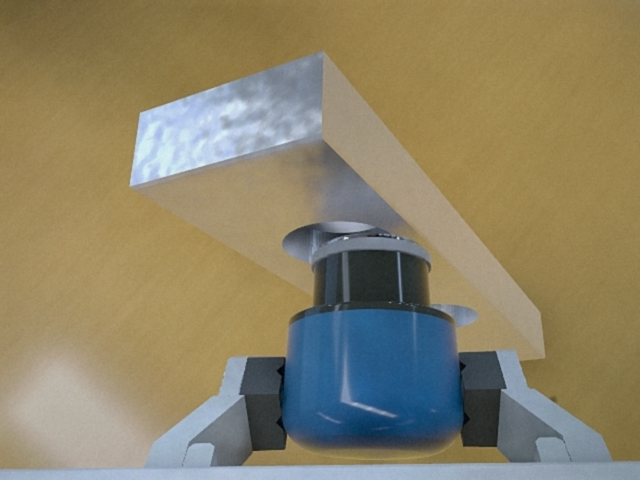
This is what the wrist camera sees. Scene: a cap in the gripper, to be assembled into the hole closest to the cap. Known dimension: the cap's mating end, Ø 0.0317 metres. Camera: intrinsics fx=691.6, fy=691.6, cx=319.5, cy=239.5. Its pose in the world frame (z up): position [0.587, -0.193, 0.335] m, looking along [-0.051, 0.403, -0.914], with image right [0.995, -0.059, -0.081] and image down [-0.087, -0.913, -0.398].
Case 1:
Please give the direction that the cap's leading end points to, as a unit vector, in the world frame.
[0.08, 1.00, 0.02]
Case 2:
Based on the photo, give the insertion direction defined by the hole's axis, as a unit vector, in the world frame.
[0.08, 1.00, 0.00]
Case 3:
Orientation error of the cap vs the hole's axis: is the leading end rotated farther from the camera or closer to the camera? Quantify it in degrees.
1° closer
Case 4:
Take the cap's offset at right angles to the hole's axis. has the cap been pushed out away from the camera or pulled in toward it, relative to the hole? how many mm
pulled in toward the camera, 9.4 mm
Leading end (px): (370, 253)
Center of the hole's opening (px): (339, 245)
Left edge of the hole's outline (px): (282, 245)
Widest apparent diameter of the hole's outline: 115 px
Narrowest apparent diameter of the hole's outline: 45 px
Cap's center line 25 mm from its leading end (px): (371, 345)
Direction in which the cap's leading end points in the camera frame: [0.02, -0.93, 0.38]
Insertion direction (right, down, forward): [0.02, -0.92, 0.40]
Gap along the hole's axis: 6.2 mm
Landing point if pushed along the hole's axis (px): (370, 232)
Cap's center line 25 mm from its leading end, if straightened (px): (371, 345)
